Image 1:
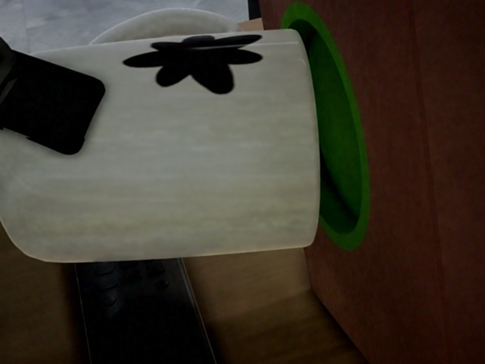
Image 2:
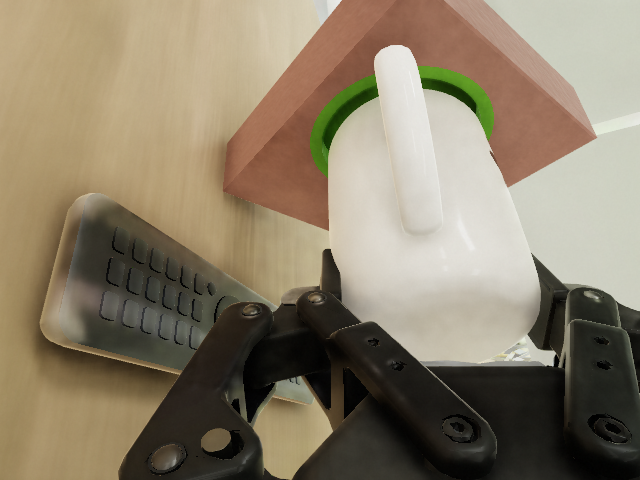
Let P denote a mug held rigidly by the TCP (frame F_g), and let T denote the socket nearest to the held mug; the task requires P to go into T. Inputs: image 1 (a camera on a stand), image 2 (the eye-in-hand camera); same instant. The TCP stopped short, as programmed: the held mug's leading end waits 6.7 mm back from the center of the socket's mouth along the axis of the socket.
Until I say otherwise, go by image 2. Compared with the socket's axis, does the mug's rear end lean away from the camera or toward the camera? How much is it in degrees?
toward, 11°

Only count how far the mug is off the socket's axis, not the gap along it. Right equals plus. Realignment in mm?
-0.9 mm

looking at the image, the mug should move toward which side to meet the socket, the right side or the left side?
the left side

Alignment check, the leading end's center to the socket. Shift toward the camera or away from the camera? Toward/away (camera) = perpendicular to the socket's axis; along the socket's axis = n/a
toward

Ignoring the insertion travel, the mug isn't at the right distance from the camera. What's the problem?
It's too far from the camera.
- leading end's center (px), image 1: (300, 138)
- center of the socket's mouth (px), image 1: (316, 129)
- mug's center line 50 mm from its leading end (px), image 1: (149, 150)
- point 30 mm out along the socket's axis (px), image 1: (230, 150)
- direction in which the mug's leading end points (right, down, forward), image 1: [1.00, -0.08, 0.04]
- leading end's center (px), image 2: (404, 157)
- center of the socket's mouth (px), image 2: (399, 142)
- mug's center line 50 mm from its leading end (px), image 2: (420, 237)
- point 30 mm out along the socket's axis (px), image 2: (408, 194)
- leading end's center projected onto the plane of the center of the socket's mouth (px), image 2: (402, 146)
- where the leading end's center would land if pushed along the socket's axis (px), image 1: (320, 134)
